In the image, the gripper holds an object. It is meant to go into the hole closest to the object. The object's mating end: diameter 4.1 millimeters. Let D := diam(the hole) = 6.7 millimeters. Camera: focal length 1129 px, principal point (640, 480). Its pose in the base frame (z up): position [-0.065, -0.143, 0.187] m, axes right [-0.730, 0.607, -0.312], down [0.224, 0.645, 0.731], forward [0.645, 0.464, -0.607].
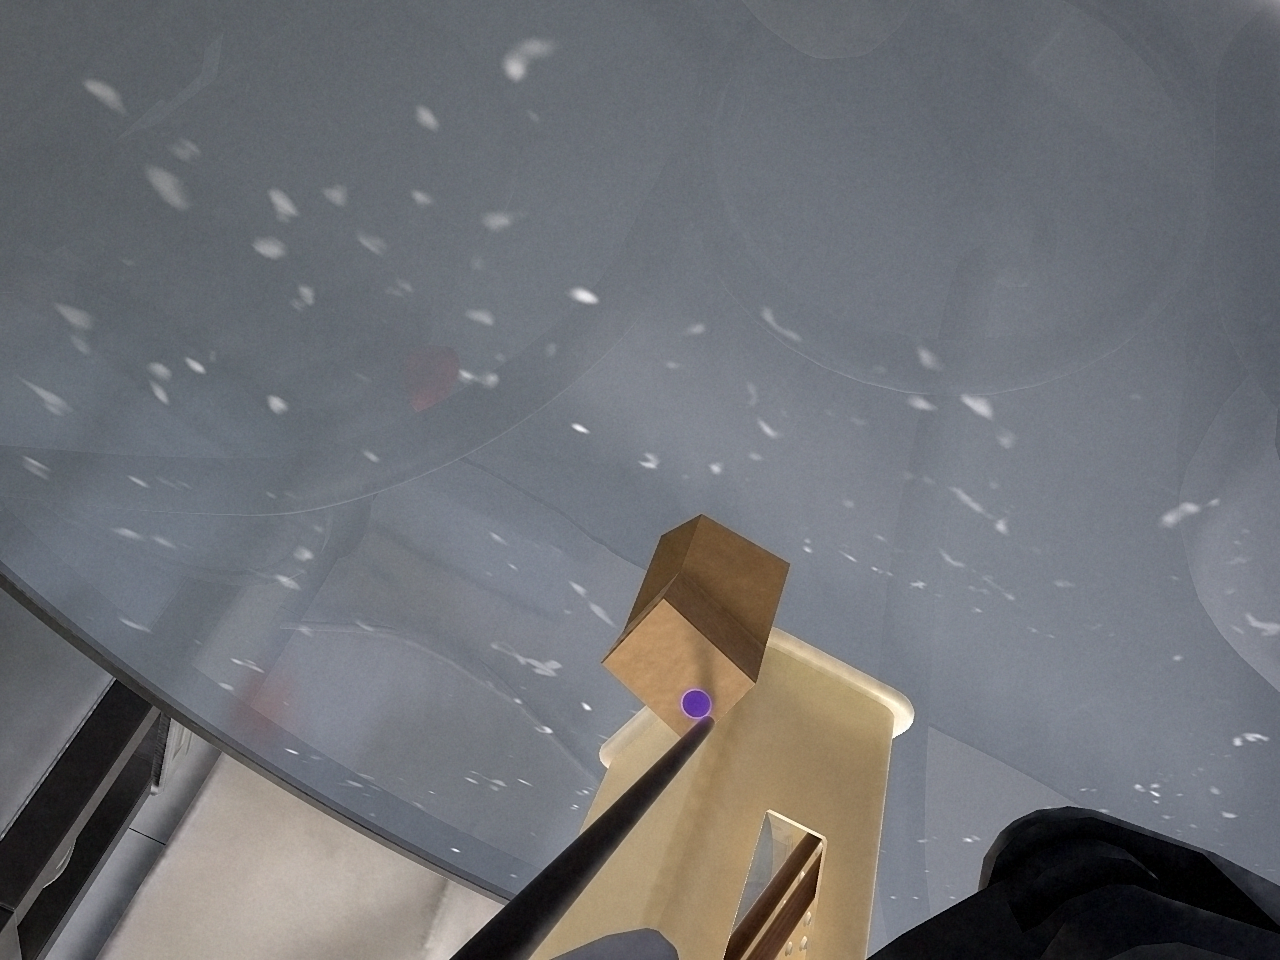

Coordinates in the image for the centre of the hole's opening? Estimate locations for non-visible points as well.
(696, 703)
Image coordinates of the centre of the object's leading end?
(708, 722)
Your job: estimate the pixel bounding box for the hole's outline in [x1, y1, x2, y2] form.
[682, 690, 710, 717]
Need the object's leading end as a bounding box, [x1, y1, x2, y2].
[700, 715, 715, 730]
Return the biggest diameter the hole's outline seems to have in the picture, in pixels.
28 px
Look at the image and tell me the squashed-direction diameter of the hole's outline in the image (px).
26 px
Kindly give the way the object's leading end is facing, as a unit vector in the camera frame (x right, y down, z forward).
[0.28, -0.03, 0.96]
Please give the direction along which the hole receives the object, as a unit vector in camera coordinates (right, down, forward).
[0.18, -0.14, 0.97]
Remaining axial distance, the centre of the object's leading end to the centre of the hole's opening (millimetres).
3 mm
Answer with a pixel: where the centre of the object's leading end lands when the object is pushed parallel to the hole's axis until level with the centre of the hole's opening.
(709, 718)
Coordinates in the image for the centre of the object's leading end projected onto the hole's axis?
(694, 707)
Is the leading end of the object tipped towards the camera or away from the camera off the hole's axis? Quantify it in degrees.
away, 3.8 degrees
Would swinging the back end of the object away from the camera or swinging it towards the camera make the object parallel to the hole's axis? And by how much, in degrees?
away, 3.8 degrees
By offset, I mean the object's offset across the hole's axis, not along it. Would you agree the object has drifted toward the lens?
No
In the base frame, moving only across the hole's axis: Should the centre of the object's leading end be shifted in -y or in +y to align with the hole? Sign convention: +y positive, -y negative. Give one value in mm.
-4
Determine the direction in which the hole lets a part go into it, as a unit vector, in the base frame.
[0.46, 0.47, -0.75]
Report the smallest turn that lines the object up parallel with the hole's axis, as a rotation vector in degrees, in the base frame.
[-7, -1, -5]
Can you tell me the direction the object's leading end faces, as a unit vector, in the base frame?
[0.41, 0.59, -0.69]
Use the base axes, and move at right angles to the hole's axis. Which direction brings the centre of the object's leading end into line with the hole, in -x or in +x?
+x
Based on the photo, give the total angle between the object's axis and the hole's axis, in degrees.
8.2 degrees
